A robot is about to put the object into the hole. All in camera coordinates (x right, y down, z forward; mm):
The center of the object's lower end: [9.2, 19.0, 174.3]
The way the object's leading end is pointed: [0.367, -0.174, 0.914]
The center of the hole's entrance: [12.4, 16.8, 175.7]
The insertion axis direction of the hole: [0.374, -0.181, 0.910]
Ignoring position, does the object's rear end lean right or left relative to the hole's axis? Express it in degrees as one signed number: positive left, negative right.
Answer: 0

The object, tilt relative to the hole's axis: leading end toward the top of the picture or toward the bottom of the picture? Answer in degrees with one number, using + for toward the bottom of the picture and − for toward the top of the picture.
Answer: 0

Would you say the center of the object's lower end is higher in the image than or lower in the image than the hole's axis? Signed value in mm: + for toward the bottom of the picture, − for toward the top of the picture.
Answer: 1.8

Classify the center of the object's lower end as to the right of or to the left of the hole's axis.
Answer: left
